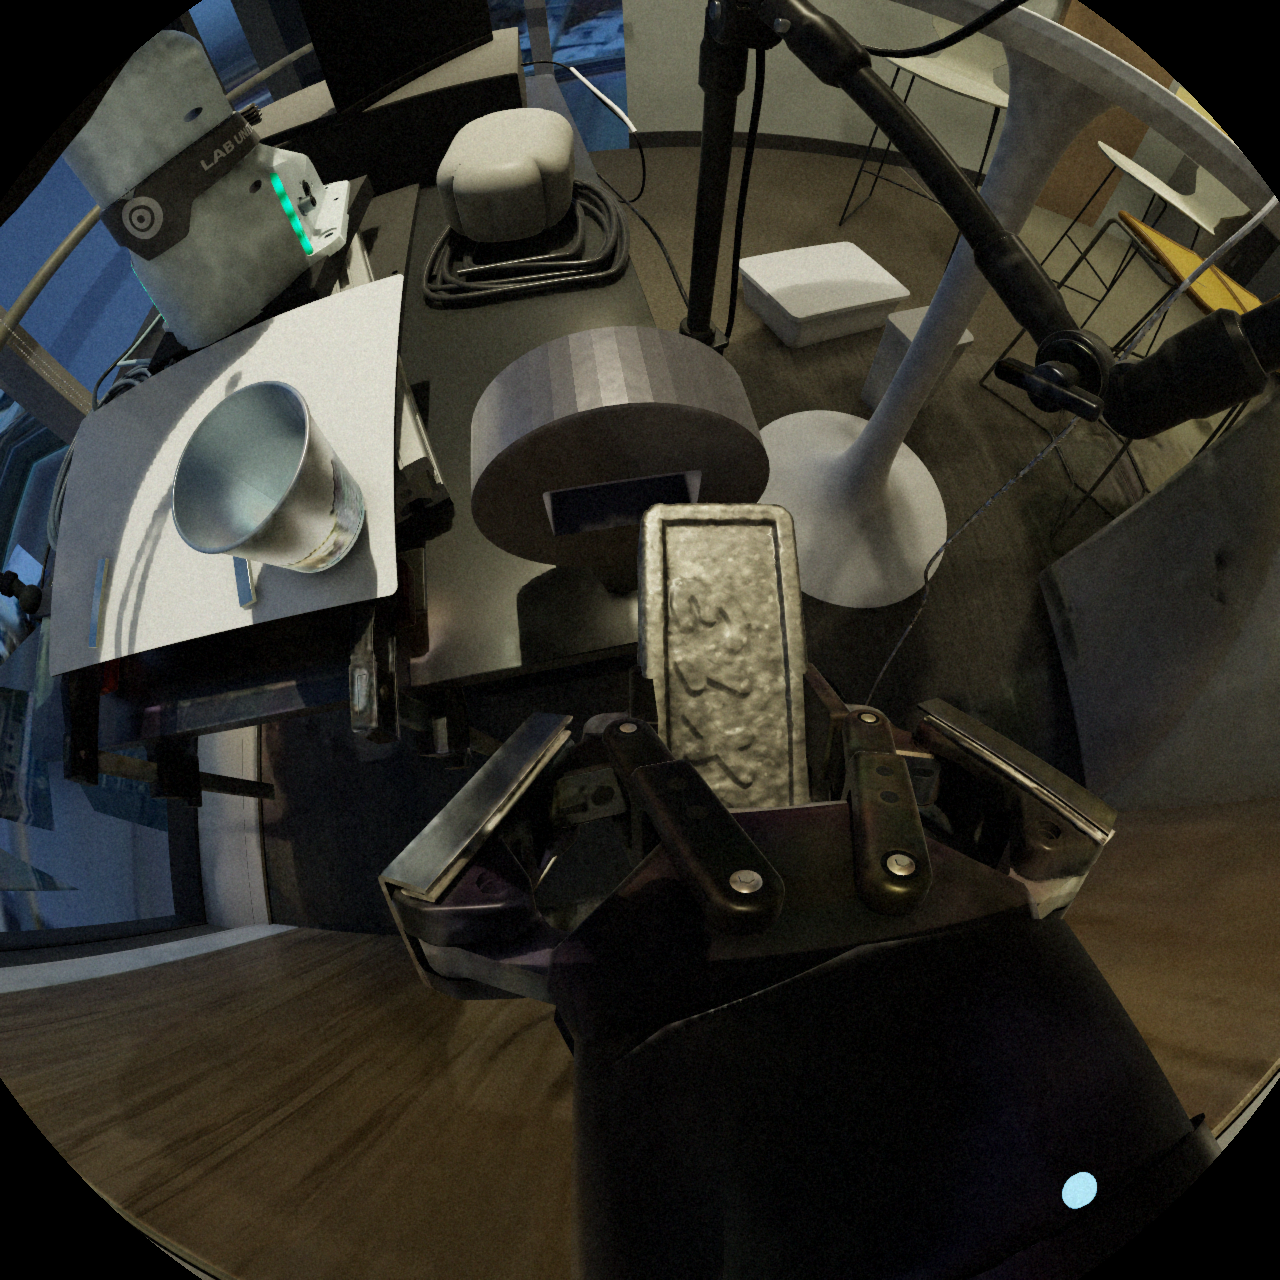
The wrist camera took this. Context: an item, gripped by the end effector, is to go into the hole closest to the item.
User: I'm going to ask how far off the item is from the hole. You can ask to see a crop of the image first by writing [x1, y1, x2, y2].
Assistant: [360, 360, 970, 970]
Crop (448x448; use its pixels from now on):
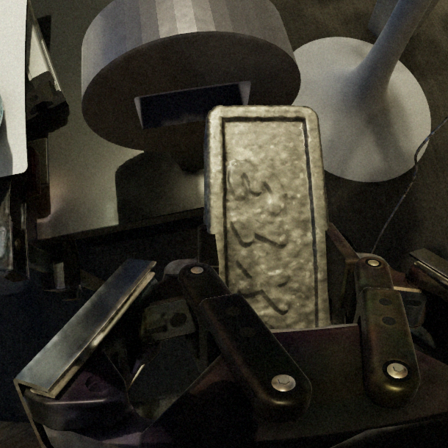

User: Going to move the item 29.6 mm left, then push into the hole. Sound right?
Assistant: No. Tilt the item's rear end 8° right and 4° to the near side, pivoting on its leading end. Then make that move, and push it straight in.

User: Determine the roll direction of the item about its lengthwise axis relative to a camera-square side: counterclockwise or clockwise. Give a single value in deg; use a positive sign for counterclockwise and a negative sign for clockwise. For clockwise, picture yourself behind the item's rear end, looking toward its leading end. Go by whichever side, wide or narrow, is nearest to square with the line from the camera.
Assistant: -10
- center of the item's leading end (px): (258, 115)
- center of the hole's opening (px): (193, 105)
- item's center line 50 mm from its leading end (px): (264, 220)
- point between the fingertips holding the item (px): (263, 241)
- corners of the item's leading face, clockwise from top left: (212, 101), (311, 103), (296, 127), (210, 126)
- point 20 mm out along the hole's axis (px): (199, 142)
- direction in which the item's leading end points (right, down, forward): [-0.02, -0.98, 0.18]
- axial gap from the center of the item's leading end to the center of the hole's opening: 11.9 mm
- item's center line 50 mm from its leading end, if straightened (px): (281, 217)
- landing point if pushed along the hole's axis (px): (253, 94)
